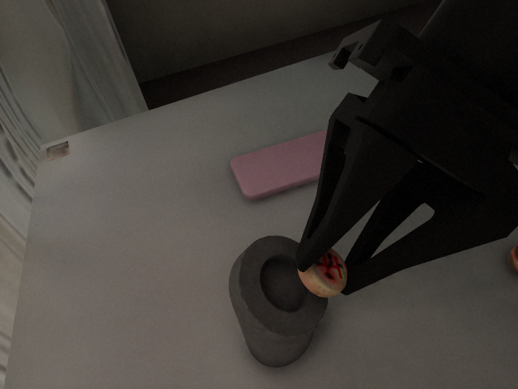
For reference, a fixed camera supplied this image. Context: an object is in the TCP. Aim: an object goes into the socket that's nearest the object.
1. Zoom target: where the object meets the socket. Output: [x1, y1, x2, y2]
[210, 220, 370, 380]
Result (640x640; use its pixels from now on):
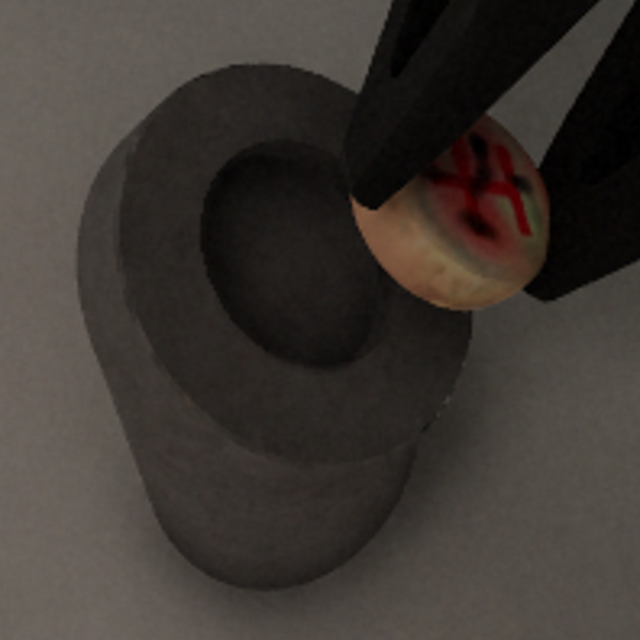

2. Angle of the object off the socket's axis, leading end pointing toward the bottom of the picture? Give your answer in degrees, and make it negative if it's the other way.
5

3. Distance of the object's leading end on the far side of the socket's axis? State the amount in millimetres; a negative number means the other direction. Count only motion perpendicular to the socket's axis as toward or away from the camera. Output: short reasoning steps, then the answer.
Leading end at [428, 217], socket at [304, 249]
Gap along the axis ≈ 11.5 mm
Pushed straight in, it lands at [382, 244]
Its miss has a component of 69.0 px further from the camera
Scale that way ≈ 5.89 px/mm
Offset = 69.0 / 5.89 = 11.7 mm
Final answer: 11.7

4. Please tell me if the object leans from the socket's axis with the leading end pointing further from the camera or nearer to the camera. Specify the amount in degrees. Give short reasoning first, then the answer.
Leading end at [428, 217]
10 mm back along its center line: [474, 183]
If it were straight, that would be at [473, 192]
The difference has a component of 5.8 px further from the camera
At about 5.83 px/mm, that's 5.8 / 5.83 = 1.0 mm
Its tail end leans asin(1.0 / 10) = 6° that way, so its leading end points nearer to the camera
Final answer: Nearer, 6°

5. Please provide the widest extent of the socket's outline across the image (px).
239 px

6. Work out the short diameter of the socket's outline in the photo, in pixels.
189 px

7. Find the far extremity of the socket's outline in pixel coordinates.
[382, 203]

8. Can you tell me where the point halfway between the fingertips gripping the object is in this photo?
[439, 226]

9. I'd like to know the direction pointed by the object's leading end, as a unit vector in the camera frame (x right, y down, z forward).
[-0.46, 0.59, 0.66]
